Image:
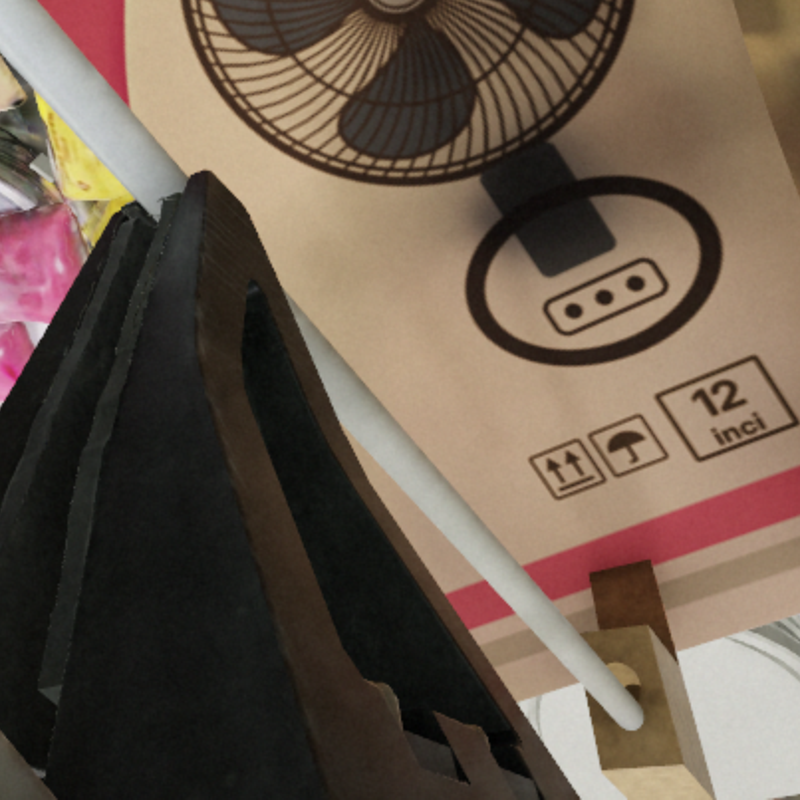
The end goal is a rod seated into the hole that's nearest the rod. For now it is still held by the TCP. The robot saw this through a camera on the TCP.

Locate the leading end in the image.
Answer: (628, 713)

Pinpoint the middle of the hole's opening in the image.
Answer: (619, 685)

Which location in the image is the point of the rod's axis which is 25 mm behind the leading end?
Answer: (599, 681)

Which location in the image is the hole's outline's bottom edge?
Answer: (627, 709)

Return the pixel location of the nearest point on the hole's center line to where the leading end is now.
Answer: (617, 683)

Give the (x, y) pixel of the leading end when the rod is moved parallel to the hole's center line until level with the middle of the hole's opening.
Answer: (630, 715)

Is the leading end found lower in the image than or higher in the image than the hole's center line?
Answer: Lower

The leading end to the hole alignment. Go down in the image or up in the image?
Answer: Up

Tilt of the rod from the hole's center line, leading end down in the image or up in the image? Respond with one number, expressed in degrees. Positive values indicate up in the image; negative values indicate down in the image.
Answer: 3

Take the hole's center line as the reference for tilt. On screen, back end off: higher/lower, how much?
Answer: Lower, 3°

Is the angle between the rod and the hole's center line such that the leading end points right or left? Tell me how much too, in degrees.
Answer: 1 degree left
